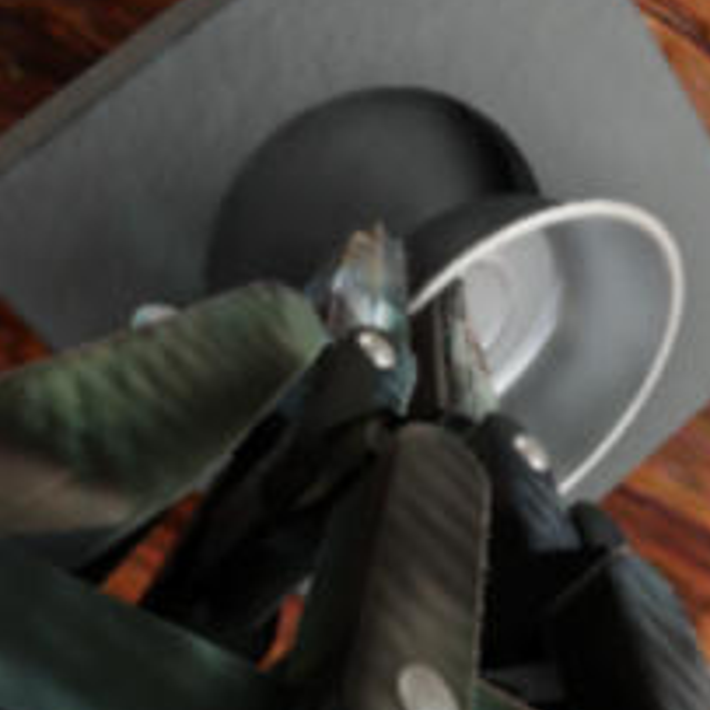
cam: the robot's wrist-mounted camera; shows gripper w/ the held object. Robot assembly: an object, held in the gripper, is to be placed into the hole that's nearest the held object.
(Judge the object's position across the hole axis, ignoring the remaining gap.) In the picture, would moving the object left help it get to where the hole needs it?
Yes
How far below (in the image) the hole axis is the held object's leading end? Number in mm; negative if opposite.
+8
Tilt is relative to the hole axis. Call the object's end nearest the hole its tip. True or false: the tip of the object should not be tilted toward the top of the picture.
True
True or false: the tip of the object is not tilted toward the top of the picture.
False
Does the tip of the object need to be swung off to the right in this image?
Yes.
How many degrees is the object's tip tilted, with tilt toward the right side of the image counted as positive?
-14°
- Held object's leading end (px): (447, 322)
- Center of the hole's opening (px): (385, 263)
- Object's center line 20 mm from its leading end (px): (512, 389)
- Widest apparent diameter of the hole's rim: 361 px
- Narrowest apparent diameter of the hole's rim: 322 px
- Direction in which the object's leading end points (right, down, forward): [-0.55, -0.49, 0.68]
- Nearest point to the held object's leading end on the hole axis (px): (406, 285)
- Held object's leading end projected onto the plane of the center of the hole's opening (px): (425, 299)
